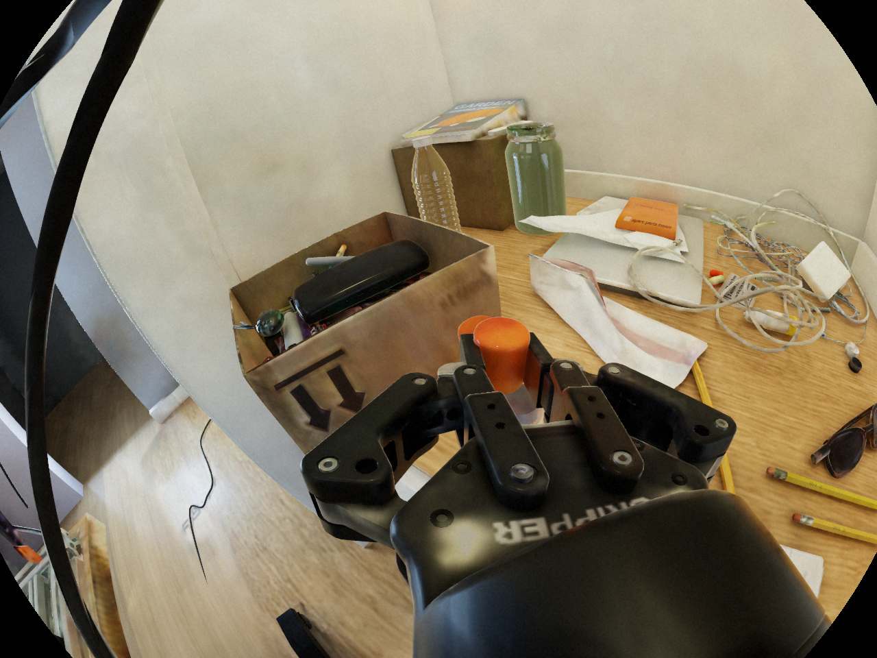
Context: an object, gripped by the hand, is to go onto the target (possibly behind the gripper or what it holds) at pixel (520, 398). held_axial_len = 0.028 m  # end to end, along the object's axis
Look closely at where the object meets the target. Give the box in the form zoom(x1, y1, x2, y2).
zoom(450, 320, 570, 440)
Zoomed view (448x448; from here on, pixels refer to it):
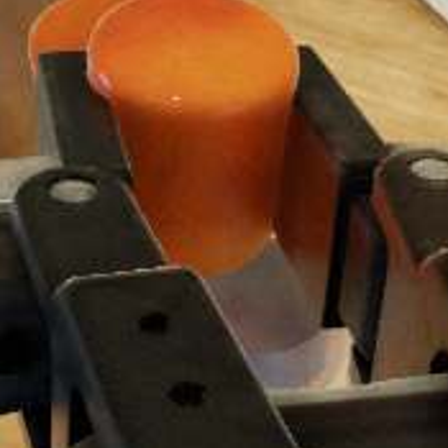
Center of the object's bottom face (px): (177, 210)
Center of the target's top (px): (263, 293)
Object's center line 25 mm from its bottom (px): (195, 59)
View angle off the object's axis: 48 degrees
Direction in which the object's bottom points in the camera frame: [0.02, 0.82, 0.57]
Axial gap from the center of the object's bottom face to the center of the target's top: 17 mm
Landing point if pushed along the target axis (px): (187, 289)
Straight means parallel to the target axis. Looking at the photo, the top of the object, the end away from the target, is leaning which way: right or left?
right
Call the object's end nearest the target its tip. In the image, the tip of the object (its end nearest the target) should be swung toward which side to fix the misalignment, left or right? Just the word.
right
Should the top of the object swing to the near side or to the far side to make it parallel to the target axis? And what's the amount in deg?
Near side, 5 degrees
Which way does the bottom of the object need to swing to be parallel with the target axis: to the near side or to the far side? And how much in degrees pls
Far side, 5 degrees
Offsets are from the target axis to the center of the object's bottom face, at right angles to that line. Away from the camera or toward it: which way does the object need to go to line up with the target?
toward
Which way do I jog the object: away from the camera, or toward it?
toward
